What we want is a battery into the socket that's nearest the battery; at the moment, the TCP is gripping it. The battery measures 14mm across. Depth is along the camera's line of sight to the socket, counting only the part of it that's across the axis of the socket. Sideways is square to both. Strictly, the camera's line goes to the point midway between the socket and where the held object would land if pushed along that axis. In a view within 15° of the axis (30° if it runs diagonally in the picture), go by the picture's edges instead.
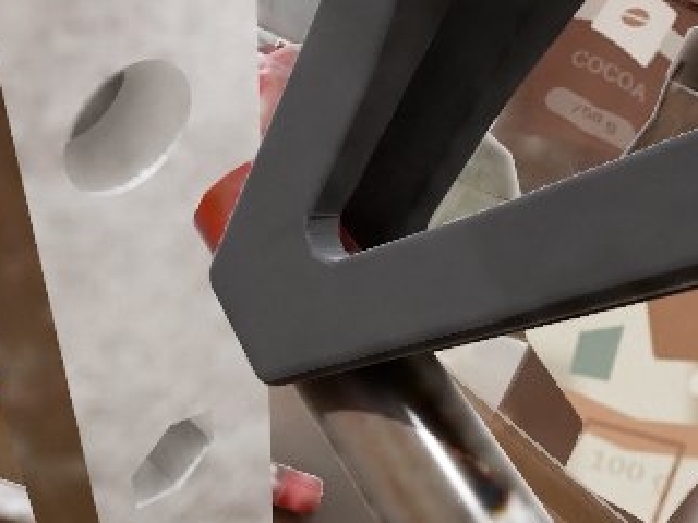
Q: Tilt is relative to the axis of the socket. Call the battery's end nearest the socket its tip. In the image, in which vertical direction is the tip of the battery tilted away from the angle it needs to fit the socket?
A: Up

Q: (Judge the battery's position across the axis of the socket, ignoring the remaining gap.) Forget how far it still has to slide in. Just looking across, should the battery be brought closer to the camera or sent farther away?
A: closer

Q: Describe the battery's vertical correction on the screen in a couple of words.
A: Move it down

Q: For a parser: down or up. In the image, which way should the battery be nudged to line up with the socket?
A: down

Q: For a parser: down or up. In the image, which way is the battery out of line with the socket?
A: up
